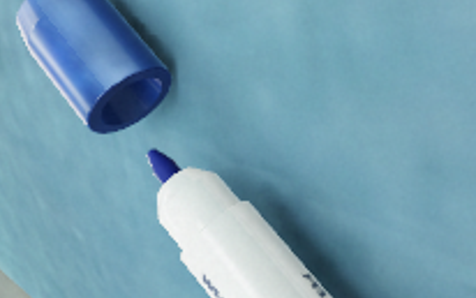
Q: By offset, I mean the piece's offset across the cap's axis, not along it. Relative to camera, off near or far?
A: Near
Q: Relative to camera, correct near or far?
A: Far
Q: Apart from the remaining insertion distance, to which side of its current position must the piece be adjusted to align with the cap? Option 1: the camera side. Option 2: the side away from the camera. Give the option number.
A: 2
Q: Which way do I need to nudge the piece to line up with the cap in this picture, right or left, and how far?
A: Right, 3.1 mm
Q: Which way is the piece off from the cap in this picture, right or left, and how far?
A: Left, 3.1 mm
